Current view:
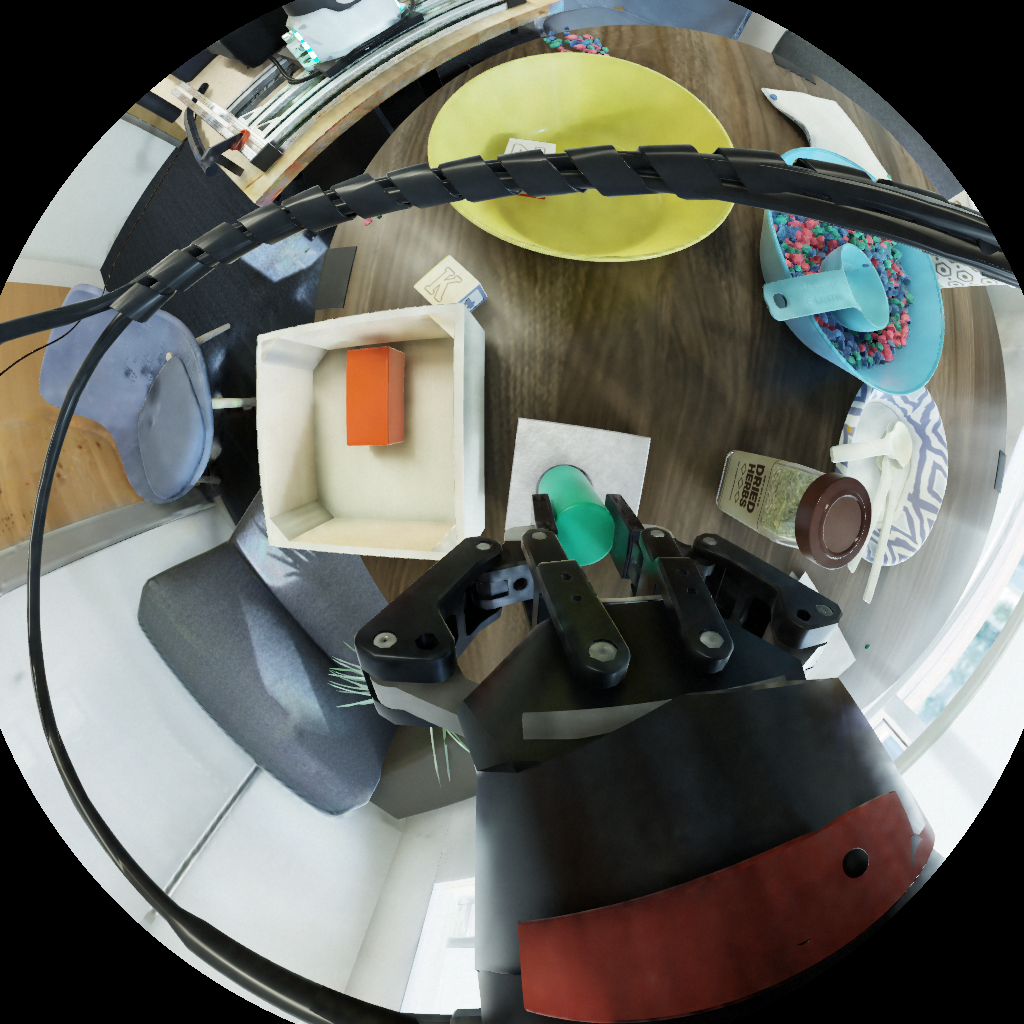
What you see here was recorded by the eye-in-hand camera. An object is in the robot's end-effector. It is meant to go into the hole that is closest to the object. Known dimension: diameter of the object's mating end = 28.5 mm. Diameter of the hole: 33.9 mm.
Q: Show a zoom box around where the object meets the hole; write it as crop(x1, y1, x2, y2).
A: crop(490, 440, 620, 570)
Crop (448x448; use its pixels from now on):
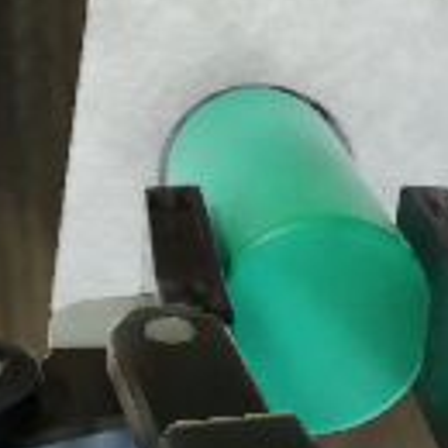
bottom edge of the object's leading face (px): (250,256)
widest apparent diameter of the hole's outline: 208 px
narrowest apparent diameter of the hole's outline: 204 px
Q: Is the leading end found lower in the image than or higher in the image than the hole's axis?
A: higher
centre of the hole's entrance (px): (258,187)
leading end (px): (254,173)
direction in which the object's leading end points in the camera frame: [0.01, -0.36, 0.93]
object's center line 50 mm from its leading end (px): (301,296)
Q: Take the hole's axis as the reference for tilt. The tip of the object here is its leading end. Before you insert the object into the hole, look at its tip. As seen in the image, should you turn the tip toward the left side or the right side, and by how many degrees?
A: The right side, 5 degrees
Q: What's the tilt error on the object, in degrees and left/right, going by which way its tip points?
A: 5° left
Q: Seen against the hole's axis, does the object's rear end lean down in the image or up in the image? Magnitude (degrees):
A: down, 7°
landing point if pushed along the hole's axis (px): (254,170)
